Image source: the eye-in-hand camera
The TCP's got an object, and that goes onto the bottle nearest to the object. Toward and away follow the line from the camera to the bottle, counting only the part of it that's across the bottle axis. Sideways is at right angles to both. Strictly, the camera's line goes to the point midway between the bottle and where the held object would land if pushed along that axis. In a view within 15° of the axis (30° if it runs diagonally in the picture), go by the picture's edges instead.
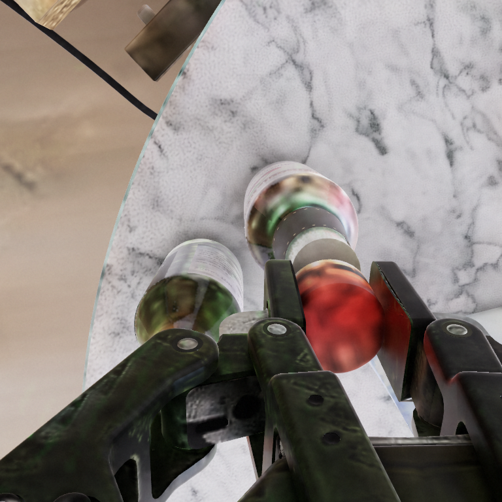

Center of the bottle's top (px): (326, 272)
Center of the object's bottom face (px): (327, 301)
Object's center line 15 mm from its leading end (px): (336, 321)
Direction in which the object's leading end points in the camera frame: [-0.04, -0.27, 0.96]
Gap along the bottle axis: 13.2 mm
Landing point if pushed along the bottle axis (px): (321, 288)
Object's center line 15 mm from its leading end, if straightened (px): (335, 317)

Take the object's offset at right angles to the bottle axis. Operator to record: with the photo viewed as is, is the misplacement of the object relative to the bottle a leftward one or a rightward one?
Leftward

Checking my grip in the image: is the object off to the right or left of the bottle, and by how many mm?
Left, 3.5 mm

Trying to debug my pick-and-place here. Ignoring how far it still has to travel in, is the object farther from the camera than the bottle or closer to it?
Farther

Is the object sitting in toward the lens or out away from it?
out

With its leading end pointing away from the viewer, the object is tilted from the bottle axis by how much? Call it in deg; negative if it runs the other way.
-4
